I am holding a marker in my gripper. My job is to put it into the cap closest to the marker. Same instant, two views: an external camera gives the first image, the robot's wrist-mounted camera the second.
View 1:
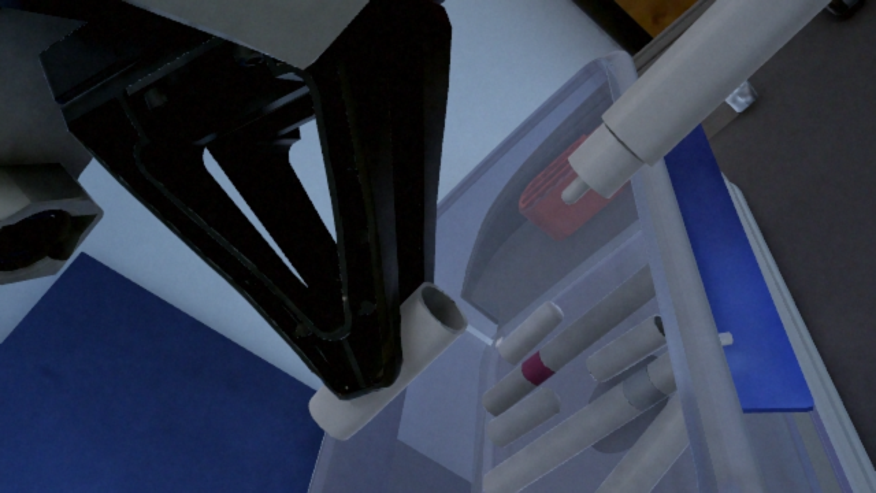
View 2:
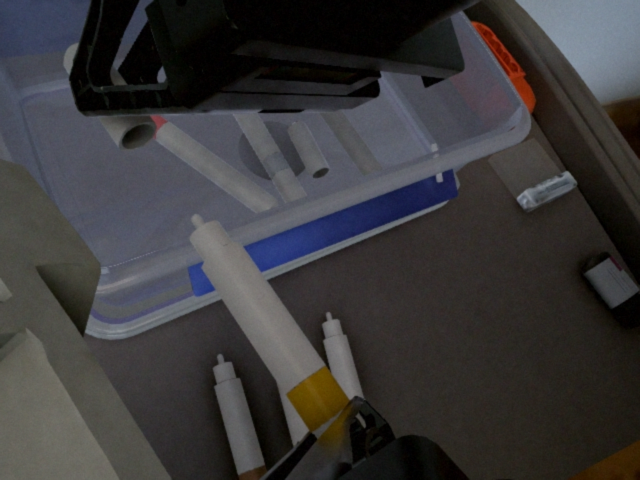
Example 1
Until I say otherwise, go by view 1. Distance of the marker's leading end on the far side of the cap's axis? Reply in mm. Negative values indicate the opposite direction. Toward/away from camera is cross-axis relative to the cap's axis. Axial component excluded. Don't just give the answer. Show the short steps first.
View 1: leading end at (564, 201), cap at (442, 307)
View 2: leading end at (193, 215), cap at (137, 136)
Let g be the gap along the axis, d the offset away from view 1's camera, and s the offset downward in view 1
s ≈ 1.6 mm
In view 1 it looks 29.5 mm out along the axis: 0.91 g + 0.42 d = 29.5
In view 2 it looks 0.1 mm across the axis (right is positive): 0.75 d - 0.66 s = 0.1
Solving: g = 31.7 mm, d = 1.5 mm
Answer: 1.5

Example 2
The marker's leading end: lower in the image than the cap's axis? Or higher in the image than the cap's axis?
Lower

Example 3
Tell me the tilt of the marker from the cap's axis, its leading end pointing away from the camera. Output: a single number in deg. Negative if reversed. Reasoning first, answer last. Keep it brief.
If it were straight, the marker would be seen about 78° from end-on
It's seen about 77° from end-on
Its tail end leans 78 - 77 = 1° closer to the camera, so its leading end points farther from the camera
Answer: 1
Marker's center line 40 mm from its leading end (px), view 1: (739, 32)
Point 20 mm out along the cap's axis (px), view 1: (512, 240)
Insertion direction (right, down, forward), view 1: [-0.65, 0.67, 0.37]
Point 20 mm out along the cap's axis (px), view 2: (171, 184)
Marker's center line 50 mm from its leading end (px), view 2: (285, 350)
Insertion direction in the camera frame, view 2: [-0.59, -0.78, 0.23]
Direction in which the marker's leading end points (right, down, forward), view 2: [-0.58, -0.78, 0.24]
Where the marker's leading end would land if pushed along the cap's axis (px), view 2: (140, 139)
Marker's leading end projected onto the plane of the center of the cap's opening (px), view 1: (450, 311)
